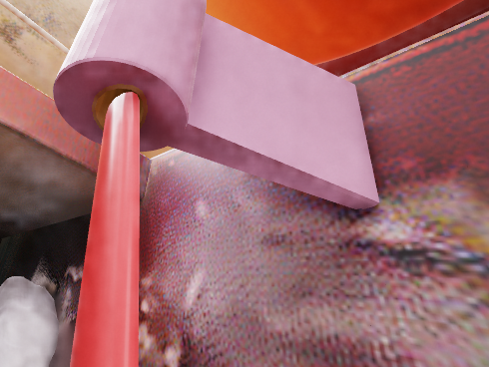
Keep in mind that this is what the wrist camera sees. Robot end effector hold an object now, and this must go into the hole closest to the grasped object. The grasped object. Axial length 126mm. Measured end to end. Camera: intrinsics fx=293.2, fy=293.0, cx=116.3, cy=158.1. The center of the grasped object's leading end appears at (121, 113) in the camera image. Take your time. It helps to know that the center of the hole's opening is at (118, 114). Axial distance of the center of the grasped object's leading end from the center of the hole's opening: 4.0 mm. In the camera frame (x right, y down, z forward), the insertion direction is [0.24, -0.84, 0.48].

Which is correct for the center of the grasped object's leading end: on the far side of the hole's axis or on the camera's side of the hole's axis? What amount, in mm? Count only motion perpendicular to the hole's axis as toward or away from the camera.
5.9 mm to the camera's side
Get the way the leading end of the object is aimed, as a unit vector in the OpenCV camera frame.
[0.06, -0.77, 0.63]
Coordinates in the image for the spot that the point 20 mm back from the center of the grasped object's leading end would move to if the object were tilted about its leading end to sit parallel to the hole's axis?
(96, 194)
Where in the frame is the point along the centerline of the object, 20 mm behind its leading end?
(116, 189)
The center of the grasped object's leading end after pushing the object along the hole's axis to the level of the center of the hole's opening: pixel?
(125, 100)
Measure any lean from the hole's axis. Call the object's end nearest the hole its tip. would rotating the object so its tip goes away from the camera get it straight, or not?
no
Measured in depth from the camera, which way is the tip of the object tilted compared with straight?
Away from the camera
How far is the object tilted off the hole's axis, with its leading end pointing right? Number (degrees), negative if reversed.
-9
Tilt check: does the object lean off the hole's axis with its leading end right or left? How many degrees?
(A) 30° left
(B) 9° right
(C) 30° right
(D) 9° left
D
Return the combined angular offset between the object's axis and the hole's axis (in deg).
14
